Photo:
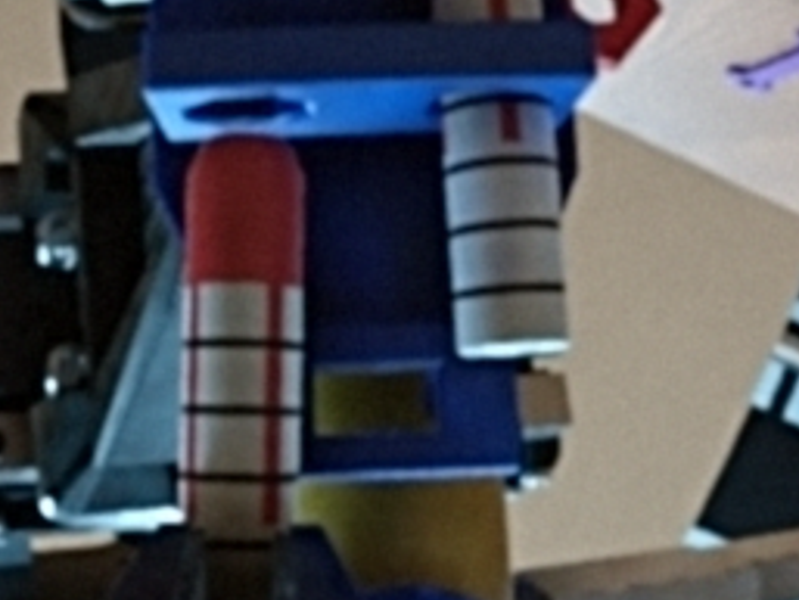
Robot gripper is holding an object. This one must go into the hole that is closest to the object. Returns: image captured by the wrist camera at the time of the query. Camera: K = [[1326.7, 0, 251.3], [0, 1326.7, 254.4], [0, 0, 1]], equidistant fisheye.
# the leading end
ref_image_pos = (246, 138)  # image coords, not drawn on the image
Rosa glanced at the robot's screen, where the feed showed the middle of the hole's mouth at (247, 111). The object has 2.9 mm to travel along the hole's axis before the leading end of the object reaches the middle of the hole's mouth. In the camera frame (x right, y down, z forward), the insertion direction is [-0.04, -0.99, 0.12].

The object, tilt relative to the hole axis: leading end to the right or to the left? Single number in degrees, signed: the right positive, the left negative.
+3.5
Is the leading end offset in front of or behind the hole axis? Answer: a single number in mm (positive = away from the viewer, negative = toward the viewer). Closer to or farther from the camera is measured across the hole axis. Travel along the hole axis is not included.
-3.0
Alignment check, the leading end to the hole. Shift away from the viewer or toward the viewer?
away
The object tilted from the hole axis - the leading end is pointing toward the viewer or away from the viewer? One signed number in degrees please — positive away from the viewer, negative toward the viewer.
+0.7
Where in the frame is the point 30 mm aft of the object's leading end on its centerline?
(238, 522)
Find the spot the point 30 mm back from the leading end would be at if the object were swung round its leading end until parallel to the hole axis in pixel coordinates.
(262, 521)
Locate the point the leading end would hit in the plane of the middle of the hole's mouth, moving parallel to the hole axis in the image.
(245, 103)
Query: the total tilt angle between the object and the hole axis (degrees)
3.6°
